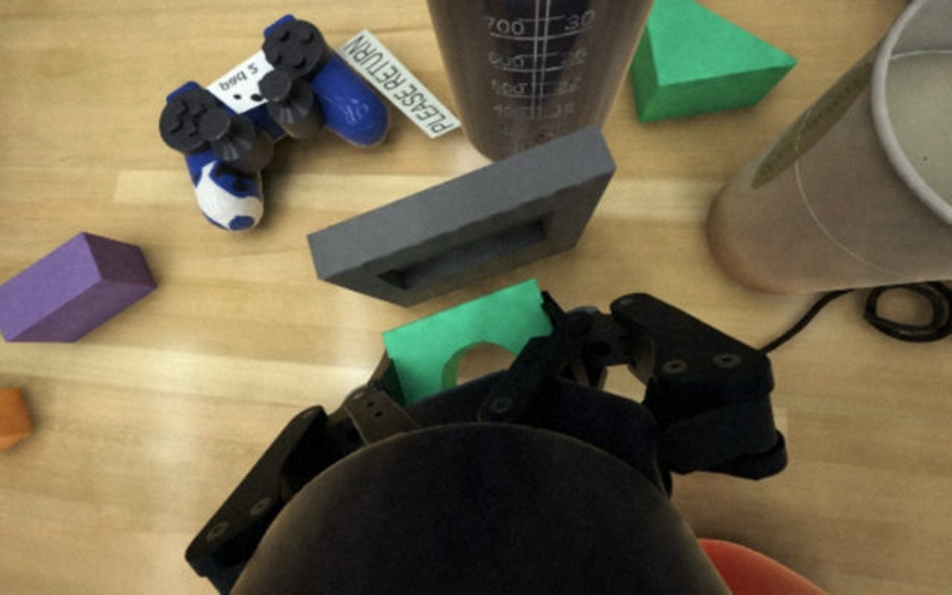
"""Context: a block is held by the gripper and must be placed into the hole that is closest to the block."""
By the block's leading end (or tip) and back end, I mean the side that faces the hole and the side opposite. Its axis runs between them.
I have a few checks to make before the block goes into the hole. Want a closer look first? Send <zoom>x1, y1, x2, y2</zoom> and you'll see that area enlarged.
<zoom>300, 130, 620, 450</zoom>
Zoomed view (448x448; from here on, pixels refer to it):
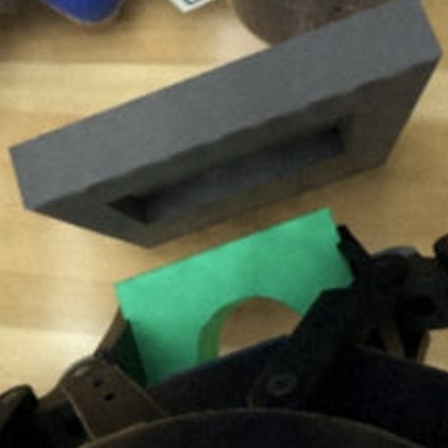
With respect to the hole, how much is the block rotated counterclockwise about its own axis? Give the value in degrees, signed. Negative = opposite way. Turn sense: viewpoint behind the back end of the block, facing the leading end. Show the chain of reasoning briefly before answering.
Across its leading end, its midline runs from [132, 285] to [326, 214]
Matched to the hole, that would run from [131, 285] to [326, 215]
So it's rolled about 1° counterclockwise
=> 1
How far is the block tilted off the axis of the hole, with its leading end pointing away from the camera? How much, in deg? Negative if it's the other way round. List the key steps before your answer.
If it were straight, the block would be seen about 82° from end-on
It's seen about 82° from end-on
Its back end leans 82 - 82 = 0°
=> 0
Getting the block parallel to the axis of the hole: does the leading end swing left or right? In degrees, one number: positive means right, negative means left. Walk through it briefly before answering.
Leading end at [227, 250]
30 mm back along its center line: [255, 332]
If it were straight, that would be at [255, 332]
The difference has a component of 0.6 px right
At about 2.92 px/mm, that's 0.6 / 2.92 = 0.2 mm
Its back end leans asin(0.2 / 30) = 0° that way
=> 0
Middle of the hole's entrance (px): [237, 176]
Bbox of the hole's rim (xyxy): [103, 110, 356, 225]
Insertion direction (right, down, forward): [-0.32, -0.93, 0.17]
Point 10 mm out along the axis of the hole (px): [247, 203]
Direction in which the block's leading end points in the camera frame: [-0.33, -0.93, 0.15]
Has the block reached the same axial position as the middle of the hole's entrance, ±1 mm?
No
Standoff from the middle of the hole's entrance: 20.3 mm
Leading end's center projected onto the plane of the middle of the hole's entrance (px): [210, 197]
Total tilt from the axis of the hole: 1°
